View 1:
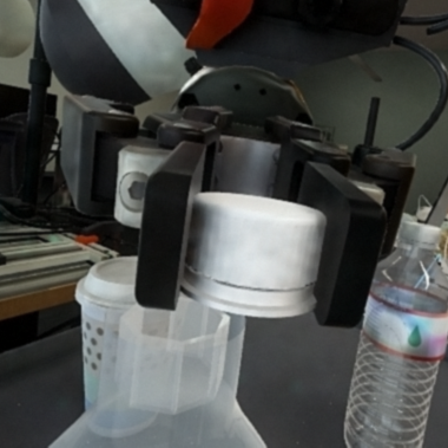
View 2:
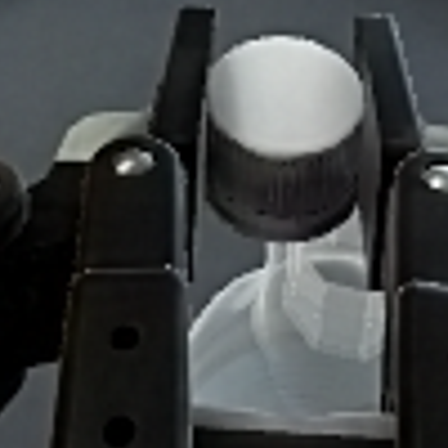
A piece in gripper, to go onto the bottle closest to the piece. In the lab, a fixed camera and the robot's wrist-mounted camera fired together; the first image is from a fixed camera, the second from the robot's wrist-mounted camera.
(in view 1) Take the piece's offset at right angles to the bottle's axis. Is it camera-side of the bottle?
Yes.
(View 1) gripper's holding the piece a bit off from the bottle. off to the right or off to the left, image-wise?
to the right
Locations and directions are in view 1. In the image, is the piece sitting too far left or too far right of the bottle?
Right
